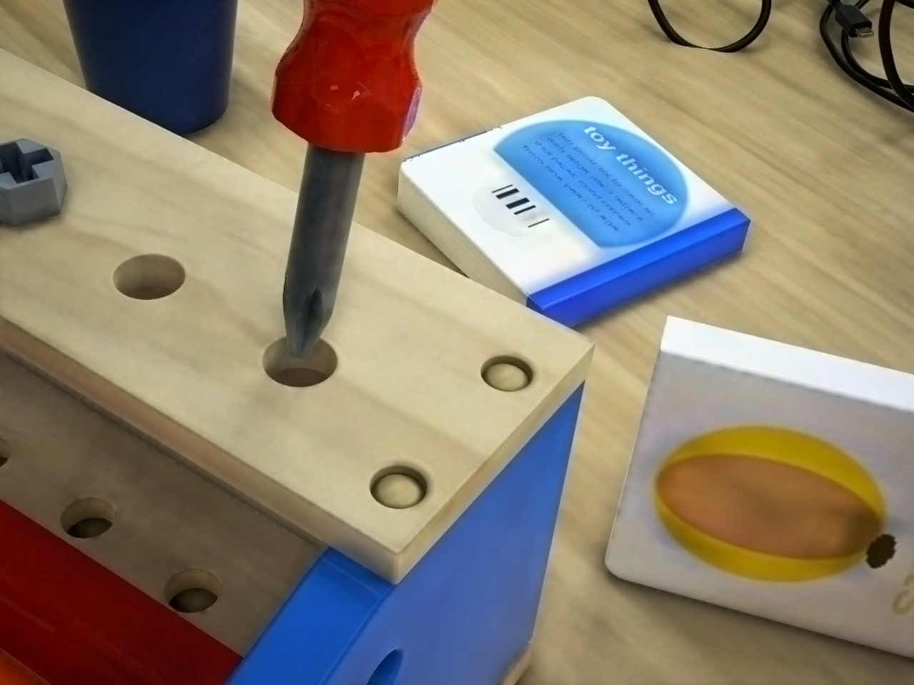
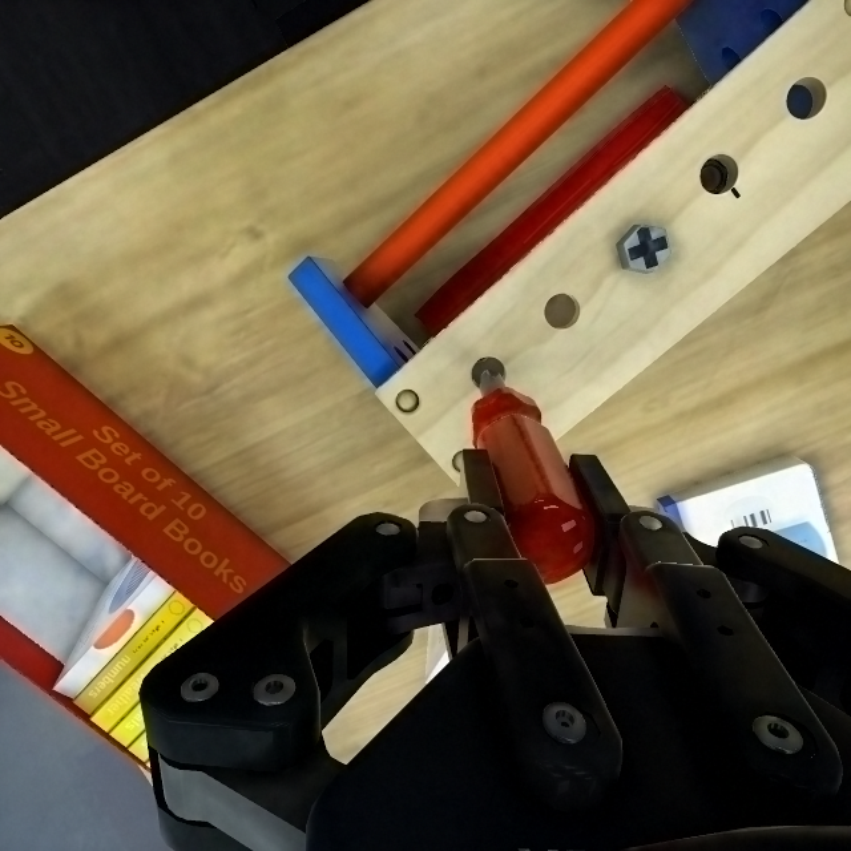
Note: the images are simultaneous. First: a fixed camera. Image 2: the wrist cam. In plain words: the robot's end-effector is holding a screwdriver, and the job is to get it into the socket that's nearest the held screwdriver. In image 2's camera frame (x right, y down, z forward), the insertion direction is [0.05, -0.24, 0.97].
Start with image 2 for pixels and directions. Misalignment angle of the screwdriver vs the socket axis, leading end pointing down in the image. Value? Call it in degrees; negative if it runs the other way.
-9
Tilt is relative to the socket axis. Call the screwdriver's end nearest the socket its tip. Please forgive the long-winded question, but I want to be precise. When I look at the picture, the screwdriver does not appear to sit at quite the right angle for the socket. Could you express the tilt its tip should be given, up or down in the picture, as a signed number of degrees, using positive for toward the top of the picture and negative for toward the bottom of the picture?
-9°
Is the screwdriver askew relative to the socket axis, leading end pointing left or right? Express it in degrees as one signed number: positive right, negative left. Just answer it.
-3
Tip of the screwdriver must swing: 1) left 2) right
2
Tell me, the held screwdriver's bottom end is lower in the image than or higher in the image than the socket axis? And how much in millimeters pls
0.4 mm higher
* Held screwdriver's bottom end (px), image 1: [298, 353]
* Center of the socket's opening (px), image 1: [299, 359]
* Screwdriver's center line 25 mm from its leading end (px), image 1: [317, 249]
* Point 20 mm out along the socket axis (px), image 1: [299, 283]
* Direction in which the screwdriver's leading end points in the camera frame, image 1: [-0.22, 0.78, 0.59]
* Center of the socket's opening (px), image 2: [488, 374]
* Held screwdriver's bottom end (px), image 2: [487, 373]
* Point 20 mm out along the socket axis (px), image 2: [491, 381]
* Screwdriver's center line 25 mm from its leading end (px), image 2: [494, 393]
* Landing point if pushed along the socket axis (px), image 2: [487, 373]
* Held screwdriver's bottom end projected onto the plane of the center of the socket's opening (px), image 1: [298, 361]
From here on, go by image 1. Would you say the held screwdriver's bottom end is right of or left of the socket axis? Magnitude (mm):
0.3 mm left
